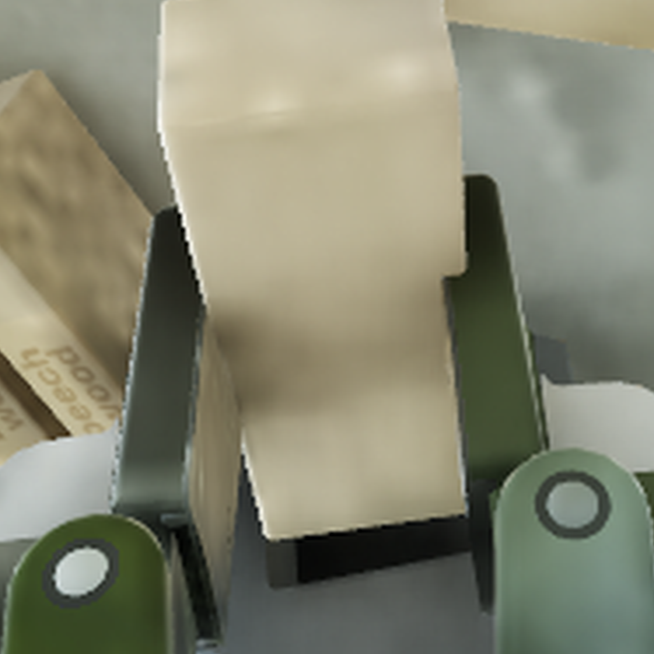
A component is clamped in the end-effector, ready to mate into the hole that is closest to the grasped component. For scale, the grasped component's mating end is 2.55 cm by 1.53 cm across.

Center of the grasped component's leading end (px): (365, 467)
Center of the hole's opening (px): (386, 482)
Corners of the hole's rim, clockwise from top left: (259, 428), (496, 382), (526, 540), (266, 591)
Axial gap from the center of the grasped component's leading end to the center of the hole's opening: 2.2 mm
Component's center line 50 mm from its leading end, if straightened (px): (278, 220)
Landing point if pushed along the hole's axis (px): (368, 476)

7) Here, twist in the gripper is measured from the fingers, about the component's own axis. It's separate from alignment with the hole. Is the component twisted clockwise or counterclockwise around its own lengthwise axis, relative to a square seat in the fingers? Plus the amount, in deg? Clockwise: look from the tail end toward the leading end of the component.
Counterclockwise, 2°

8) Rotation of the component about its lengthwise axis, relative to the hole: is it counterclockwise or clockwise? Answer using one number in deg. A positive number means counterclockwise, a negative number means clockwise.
-1

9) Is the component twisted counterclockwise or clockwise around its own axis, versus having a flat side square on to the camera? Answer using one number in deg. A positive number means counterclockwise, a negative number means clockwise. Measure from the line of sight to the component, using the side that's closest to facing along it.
-6

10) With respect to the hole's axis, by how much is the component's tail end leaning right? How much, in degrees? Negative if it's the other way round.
4

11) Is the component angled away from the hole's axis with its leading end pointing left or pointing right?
Left

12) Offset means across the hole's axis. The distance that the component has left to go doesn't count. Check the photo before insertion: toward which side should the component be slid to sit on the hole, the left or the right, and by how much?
The right, 1.8 mm

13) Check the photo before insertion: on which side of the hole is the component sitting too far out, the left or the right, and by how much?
The left, 1.8 mm

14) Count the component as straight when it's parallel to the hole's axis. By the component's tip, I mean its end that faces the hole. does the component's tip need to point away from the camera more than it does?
no

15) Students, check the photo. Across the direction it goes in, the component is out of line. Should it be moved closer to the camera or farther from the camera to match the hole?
Closer

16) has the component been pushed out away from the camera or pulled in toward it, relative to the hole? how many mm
pushed out away from the camera, 1.6 mm
